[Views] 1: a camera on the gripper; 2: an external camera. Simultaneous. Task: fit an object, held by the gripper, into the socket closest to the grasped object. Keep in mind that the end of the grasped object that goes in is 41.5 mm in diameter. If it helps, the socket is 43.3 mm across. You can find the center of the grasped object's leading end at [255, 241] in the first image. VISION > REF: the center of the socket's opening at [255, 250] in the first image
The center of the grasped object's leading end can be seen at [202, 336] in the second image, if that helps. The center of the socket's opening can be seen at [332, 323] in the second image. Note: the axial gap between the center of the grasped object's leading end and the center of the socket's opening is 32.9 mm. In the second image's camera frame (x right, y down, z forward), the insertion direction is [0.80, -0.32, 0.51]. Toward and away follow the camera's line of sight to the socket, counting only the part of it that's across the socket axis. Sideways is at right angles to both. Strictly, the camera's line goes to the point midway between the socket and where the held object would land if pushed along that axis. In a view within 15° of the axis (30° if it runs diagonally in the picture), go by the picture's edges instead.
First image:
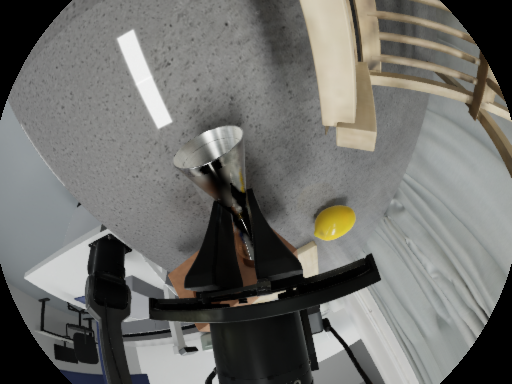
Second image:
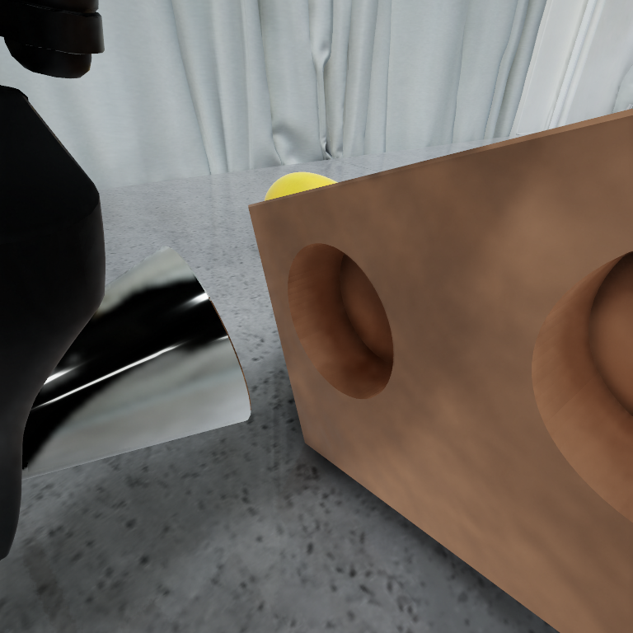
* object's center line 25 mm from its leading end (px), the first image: [248, 228]
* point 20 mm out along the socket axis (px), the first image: [251, 243]
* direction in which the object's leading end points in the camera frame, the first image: [0.26, 0.70, 0.67]
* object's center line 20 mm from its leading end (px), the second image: [107, 379]
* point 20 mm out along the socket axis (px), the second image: [267, 351]
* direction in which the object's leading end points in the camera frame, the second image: [0.79, -0.40, 0.47]
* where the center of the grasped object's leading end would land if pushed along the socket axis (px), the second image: [320, 293]
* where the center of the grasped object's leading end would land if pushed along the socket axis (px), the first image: [262, 253]

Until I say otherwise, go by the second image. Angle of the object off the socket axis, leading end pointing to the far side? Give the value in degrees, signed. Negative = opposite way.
-3

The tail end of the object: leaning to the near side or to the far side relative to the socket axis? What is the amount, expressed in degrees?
3° to the far side

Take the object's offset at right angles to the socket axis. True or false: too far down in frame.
False

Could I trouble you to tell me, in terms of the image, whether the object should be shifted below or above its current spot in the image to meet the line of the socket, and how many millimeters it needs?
Below, 8.8 mm

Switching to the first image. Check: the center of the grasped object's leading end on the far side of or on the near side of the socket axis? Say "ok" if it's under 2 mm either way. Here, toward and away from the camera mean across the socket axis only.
near side

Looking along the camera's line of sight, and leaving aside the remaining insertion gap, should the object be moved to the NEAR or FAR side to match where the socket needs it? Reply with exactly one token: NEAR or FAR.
FAR
